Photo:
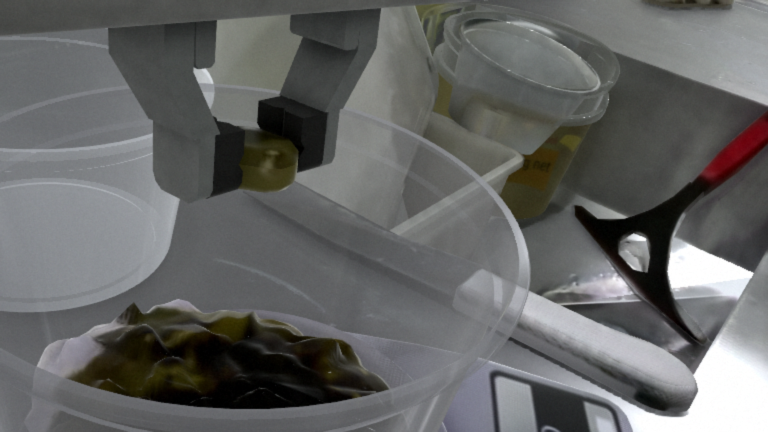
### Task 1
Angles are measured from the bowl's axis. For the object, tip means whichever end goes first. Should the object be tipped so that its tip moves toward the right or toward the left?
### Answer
Its tip should move toward the left.
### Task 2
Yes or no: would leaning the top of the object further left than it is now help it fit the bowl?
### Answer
no
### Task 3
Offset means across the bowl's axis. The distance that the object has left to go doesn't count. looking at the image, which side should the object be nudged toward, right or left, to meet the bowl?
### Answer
left
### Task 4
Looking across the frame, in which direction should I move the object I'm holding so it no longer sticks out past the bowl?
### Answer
To the left.
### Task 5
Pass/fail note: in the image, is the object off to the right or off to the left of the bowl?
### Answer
Off to the right
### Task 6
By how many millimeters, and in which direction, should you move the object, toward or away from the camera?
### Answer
8.3 mm toward the camera
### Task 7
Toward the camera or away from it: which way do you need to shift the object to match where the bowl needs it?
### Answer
Toward
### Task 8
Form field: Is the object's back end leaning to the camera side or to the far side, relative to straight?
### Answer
The back end leans 7° to the far side.
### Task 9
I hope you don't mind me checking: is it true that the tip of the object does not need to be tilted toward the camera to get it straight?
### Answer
Yes
